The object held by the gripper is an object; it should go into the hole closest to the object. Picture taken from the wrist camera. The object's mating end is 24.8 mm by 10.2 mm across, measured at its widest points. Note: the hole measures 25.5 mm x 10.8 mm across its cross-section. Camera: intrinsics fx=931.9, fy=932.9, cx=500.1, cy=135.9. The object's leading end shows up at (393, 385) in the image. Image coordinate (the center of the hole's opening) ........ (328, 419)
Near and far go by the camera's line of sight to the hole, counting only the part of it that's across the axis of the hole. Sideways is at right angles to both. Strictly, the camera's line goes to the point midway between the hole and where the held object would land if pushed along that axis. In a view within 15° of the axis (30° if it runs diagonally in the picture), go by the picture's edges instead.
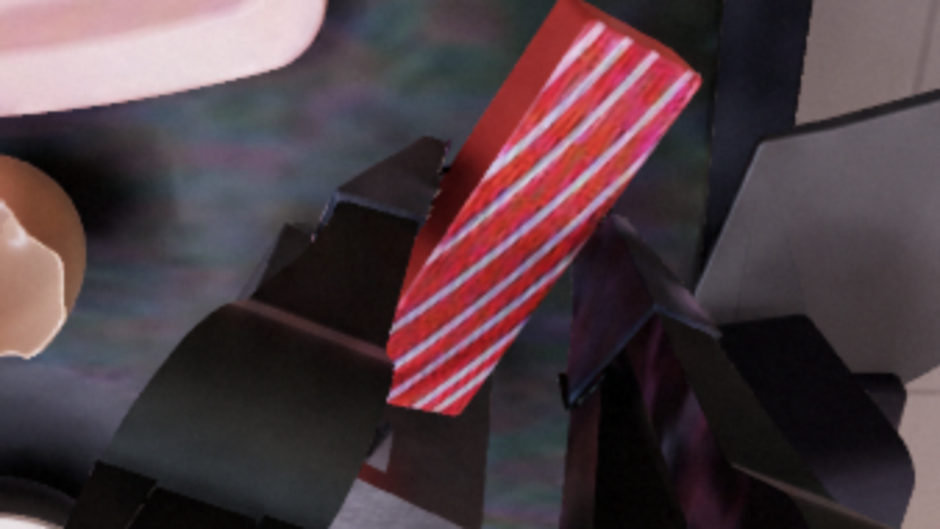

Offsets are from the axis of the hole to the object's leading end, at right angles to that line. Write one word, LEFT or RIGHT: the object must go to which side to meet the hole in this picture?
LEFT
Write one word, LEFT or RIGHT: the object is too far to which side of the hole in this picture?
RIGHT
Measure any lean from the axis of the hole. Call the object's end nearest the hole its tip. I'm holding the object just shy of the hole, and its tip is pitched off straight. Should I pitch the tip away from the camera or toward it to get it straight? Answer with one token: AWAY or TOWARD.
AWAY
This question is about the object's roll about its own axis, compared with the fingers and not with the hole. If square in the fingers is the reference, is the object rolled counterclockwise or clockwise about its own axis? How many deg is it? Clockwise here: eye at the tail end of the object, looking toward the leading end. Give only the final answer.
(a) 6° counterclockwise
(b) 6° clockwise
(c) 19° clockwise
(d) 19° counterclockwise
d
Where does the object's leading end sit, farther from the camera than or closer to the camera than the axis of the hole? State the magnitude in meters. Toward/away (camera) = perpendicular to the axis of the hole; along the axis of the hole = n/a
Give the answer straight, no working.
0.003 m farther
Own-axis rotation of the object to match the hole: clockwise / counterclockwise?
Clockwise
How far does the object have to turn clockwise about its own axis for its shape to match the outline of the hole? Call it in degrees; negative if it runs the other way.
+22
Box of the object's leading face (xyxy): [325, 352, 458, 418]
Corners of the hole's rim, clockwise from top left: (272, 367), (394, 426), (386, 472), (256, 411)
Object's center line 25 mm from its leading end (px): (467, 278)
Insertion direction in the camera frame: [-0.54, 0.73, 0.43]
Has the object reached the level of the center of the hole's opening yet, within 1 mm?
No
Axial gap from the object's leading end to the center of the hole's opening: 0.013 m
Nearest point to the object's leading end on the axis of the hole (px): (362, 375)
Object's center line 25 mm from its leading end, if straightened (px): (468, 292)
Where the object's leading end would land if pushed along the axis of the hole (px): (359, 428)
